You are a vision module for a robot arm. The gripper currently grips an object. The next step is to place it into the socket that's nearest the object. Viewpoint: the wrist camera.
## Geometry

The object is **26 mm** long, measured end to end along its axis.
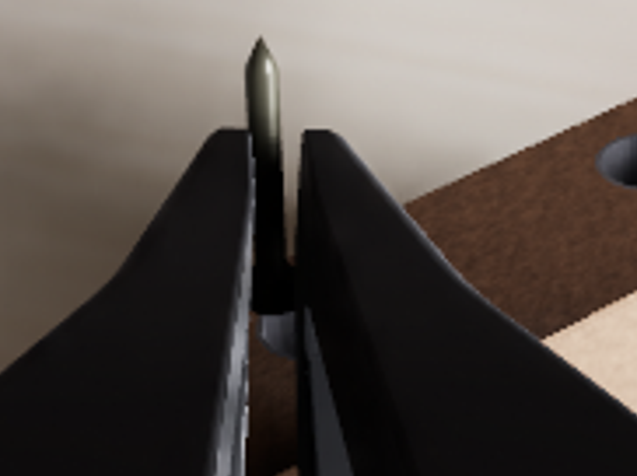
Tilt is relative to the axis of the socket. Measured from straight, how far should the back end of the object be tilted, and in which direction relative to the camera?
1.7°, away from the camera

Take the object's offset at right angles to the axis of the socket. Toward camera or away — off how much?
3.5 mm toward the camera.

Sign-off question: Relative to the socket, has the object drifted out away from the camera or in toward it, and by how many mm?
In toward the camera, 3.5 mm

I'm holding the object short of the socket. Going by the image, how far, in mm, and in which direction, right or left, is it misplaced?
2.8 mm, left

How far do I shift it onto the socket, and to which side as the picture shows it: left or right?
2.8 mm to the right

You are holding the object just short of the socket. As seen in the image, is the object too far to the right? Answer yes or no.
No

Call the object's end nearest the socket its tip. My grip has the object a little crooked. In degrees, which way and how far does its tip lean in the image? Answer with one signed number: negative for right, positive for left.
7.2°

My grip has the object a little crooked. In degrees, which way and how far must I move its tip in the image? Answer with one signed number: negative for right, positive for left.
-7.2°
